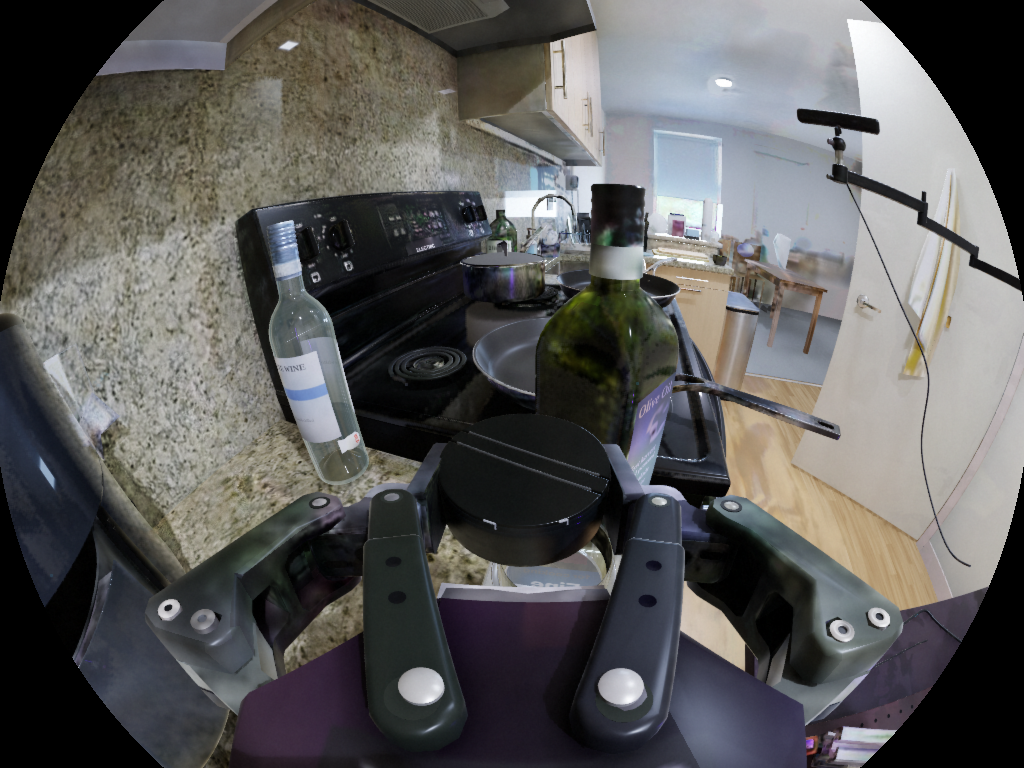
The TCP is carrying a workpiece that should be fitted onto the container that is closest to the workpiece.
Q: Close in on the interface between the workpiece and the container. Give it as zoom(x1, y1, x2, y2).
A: zoom(300, 360, 640, 700)
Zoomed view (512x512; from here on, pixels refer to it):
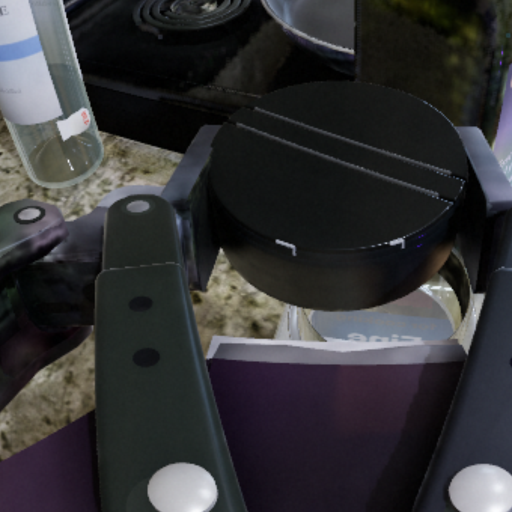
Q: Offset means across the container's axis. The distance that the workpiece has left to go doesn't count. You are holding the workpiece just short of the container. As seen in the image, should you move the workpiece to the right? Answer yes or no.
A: Yes
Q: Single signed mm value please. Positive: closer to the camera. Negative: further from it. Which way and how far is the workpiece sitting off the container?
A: 4.3
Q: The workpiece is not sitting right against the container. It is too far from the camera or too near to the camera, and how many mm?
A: Too near to the camera, by 4.3 mm.
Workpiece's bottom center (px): [337, 214]
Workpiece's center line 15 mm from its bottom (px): [337, 166]
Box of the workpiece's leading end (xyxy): [217, 140, 456, 313]
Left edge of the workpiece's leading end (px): [220, 205]
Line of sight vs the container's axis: 35 degrees
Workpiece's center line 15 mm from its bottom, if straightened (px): [336, 167]
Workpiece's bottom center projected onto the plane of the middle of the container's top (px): [338, 297]
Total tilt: 1 degree
